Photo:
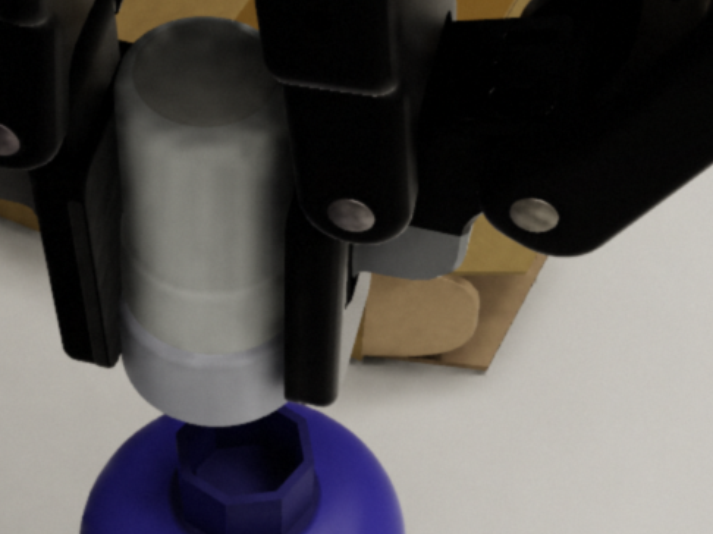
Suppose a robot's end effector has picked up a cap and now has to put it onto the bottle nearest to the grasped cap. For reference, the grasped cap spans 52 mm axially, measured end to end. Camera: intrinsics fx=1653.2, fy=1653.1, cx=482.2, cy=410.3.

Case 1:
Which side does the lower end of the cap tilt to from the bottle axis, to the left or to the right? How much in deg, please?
1° right

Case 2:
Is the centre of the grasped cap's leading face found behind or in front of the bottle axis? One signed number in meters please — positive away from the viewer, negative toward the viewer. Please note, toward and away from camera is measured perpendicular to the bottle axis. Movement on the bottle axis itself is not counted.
0.001

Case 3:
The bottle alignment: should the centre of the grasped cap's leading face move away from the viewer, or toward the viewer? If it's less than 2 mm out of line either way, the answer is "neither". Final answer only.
neither

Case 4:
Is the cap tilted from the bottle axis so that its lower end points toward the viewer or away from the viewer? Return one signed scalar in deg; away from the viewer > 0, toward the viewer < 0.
5

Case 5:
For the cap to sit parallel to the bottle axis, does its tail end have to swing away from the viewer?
Yes
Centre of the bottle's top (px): [245, 446]
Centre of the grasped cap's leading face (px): [219, 347]
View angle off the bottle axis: 35°

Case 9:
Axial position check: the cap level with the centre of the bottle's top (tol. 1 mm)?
No
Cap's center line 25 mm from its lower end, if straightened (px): [216, 216]
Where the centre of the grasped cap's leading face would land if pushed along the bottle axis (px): [220, 438]
